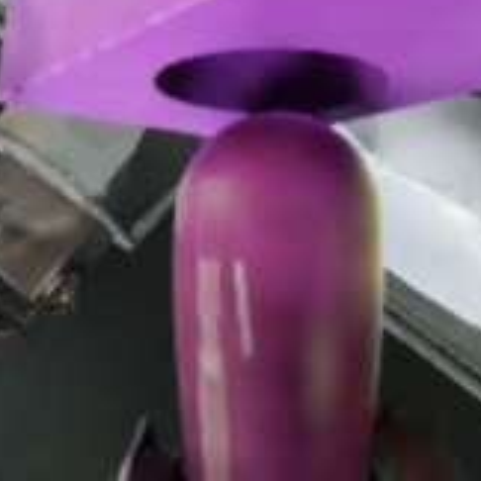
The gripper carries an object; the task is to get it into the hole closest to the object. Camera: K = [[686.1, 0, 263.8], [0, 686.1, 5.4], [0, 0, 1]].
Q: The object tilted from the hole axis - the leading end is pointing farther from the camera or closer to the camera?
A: farther
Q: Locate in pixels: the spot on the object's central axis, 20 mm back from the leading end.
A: (278, 246)
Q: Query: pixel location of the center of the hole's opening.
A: (271, 85)
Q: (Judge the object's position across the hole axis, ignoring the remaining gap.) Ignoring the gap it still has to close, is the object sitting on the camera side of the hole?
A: No
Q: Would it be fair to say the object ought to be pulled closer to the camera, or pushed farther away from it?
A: pulled
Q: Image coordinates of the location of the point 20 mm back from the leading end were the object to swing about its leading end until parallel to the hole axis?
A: (280, 247)
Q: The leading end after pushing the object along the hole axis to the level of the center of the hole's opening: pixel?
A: (279, 103)
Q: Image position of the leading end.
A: (279, 116)
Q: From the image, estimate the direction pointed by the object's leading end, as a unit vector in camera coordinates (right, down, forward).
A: [0.01, -0.89, 0.46]
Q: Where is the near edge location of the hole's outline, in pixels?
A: (270, 48)
